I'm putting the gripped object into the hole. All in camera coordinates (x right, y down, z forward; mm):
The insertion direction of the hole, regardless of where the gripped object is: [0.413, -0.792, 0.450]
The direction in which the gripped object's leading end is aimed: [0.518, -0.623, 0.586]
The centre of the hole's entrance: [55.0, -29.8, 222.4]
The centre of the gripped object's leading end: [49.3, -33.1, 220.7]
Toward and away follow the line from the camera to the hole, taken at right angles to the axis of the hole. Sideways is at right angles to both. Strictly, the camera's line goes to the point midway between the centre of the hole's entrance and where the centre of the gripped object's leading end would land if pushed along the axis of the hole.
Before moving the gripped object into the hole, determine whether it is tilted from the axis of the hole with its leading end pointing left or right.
right
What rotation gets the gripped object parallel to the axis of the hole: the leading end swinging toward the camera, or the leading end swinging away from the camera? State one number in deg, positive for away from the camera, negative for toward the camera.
-11
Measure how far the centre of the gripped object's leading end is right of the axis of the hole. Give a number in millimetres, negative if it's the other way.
-6
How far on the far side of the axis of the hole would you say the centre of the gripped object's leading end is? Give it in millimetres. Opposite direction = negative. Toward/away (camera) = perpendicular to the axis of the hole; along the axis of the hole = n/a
-3
